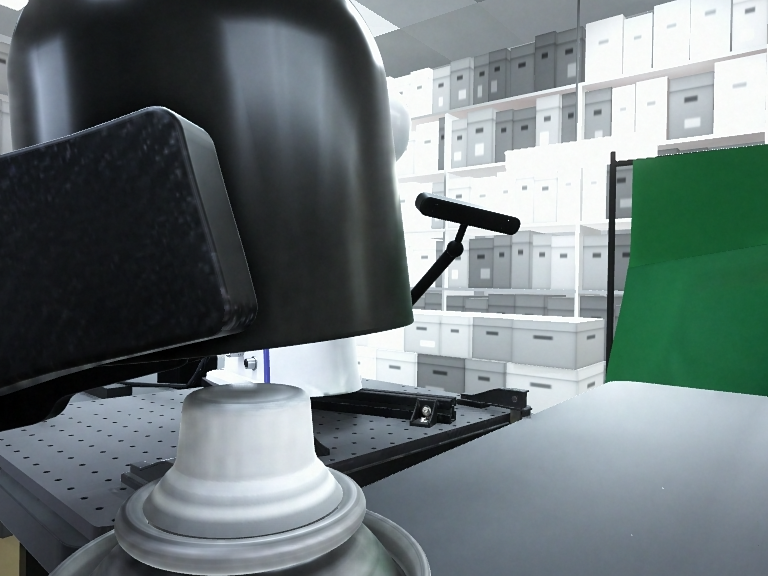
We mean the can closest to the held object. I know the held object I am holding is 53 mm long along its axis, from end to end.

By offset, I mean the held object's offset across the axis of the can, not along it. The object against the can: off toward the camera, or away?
away
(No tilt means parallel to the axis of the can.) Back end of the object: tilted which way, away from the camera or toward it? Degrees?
Away from the camera, 3°
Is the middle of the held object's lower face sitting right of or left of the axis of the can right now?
Left
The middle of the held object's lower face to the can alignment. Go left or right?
Right
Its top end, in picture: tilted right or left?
left
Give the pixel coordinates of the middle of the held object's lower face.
(237, 340)
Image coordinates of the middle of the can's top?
(248, 391)
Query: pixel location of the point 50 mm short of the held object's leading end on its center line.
(205, 7)
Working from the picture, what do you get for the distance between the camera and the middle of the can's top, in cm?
7.9 cm
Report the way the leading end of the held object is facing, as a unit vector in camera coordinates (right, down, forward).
[0.10, 0.99, -0.01]
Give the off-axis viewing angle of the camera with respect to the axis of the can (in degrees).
79°
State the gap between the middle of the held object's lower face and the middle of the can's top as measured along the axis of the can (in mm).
6.2 mm
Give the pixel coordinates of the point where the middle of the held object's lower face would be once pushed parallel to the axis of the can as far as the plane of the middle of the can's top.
(237, 381)
